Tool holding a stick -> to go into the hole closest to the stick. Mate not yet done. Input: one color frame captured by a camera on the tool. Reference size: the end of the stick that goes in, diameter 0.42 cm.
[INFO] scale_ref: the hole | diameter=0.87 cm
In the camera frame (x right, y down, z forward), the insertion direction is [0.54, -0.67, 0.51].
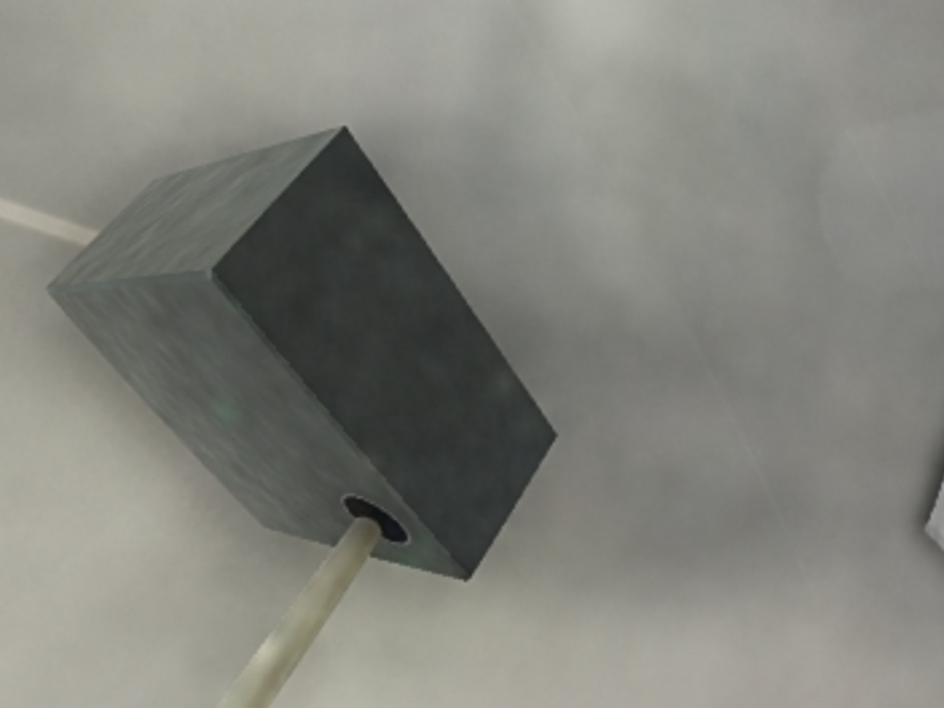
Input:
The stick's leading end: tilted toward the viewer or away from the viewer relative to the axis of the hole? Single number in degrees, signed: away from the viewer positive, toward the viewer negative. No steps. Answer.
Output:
+10

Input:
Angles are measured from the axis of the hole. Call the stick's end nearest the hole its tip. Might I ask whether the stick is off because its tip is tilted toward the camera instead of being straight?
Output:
No

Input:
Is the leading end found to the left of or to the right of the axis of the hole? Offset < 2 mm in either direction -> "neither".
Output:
neither

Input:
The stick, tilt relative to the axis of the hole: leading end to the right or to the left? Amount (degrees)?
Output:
left, 1 degree
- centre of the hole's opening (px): (375, 520)
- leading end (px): (371, 523)
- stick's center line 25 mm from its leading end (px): (252, 694)
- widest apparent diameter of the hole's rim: 75 px
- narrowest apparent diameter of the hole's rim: 24 px
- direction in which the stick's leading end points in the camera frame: [0.49, -0.57, 0.66]
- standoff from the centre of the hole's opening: 0.7 mm
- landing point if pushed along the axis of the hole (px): (374, 519)
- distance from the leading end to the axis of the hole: 0.2 mm
